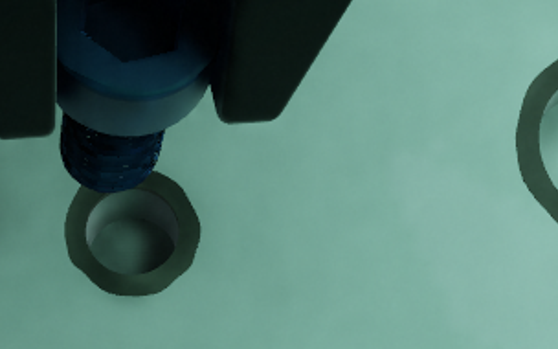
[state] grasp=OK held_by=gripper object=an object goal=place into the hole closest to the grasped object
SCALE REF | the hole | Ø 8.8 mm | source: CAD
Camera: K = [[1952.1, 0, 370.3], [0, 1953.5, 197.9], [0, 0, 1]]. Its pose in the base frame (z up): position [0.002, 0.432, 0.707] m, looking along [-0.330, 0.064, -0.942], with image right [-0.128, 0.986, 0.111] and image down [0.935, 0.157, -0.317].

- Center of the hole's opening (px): [132, 230]
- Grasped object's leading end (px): [109, 148]
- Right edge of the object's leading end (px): [159, 148]
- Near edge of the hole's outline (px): [133, 275]
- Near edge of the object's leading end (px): [110, 195]
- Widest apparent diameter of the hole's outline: 94 px
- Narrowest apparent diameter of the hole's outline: 88 px
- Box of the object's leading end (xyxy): [59, 102, 158, 195]
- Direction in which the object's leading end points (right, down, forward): [-0.18, 0.30, 0.93]
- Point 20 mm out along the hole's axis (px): [131, 159]
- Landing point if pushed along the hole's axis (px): [113, 251]
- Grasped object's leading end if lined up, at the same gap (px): [131, 124]
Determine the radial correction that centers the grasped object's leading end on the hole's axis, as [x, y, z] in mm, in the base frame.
[-2.3, 1.4, 0.0]
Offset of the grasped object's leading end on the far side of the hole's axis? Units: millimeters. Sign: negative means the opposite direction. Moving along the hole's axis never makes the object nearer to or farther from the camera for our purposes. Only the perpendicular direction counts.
-2
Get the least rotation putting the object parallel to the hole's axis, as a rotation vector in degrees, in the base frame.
[4, 0, 0]
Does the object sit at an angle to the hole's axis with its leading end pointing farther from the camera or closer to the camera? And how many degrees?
Farther, 1°
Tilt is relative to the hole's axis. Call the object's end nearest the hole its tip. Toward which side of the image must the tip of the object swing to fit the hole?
Right
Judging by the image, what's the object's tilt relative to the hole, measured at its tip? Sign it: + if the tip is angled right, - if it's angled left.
-4°
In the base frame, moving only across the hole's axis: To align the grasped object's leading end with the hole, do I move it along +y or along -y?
+y
